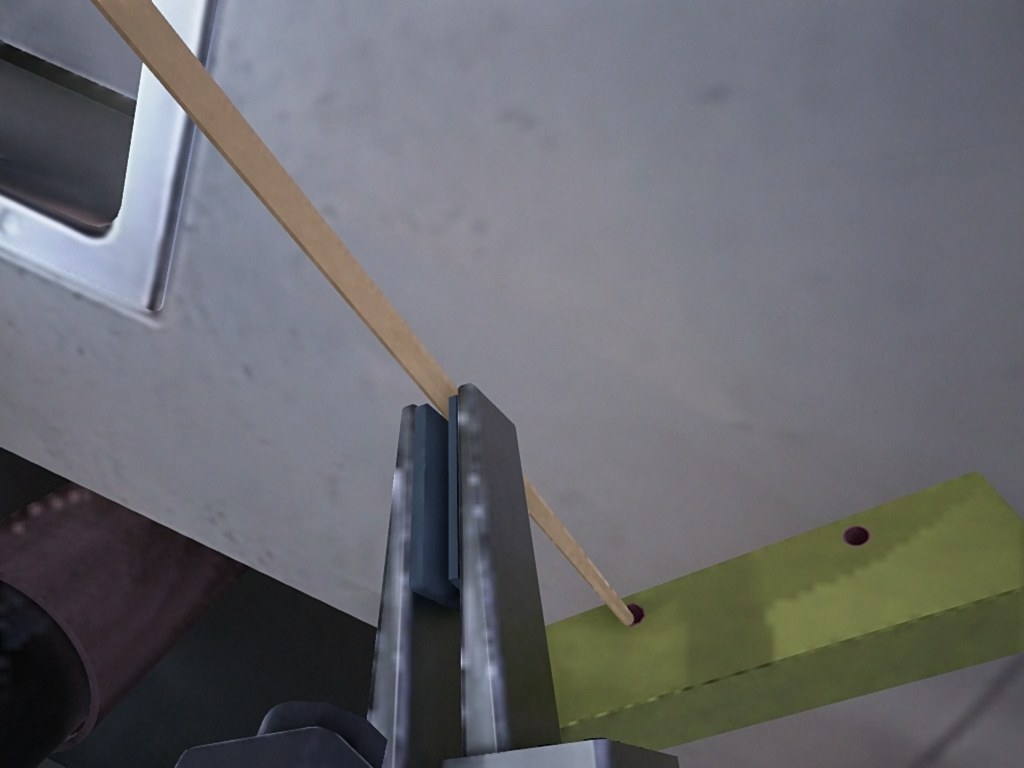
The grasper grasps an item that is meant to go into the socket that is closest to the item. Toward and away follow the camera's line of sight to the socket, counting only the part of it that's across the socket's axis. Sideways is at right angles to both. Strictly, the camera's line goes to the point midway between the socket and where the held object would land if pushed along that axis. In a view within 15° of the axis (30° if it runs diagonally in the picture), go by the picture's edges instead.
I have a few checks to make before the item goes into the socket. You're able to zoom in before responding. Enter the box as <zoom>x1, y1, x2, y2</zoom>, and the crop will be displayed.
<zoom>570, 580, 670, 680</zoom>
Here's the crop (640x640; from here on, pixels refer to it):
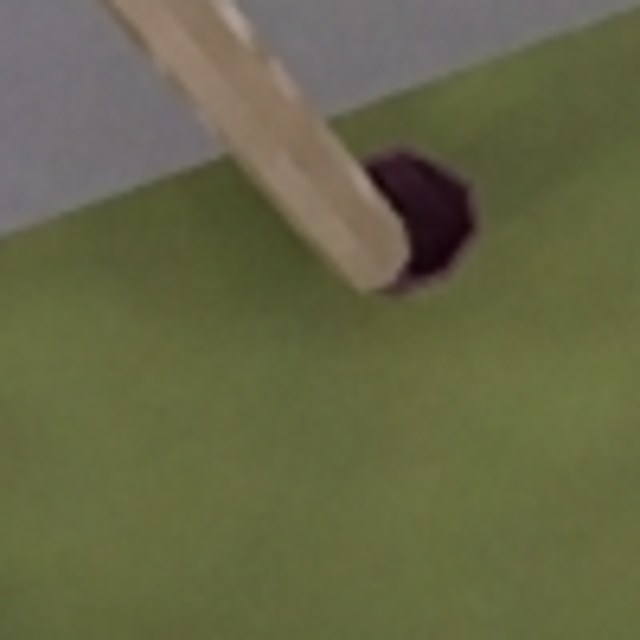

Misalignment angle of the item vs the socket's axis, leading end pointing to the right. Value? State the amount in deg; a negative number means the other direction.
0

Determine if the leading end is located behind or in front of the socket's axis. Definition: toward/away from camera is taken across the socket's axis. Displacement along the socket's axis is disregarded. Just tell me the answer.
in front

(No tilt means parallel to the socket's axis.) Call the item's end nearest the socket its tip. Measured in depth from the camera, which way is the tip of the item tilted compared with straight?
Away from the camera

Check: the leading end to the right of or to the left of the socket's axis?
left

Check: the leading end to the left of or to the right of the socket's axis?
left

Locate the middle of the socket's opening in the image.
[410, 215]

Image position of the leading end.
[369, 242]

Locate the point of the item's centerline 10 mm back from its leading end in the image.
[299, 157]

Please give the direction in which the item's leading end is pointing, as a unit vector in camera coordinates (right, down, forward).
[0.47, 0.67, 0.58]

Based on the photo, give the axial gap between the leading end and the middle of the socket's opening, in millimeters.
1

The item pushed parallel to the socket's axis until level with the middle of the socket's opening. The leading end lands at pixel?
[380, 256]

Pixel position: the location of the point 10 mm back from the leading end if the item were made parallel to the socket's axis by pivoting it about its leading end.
[284, 138]
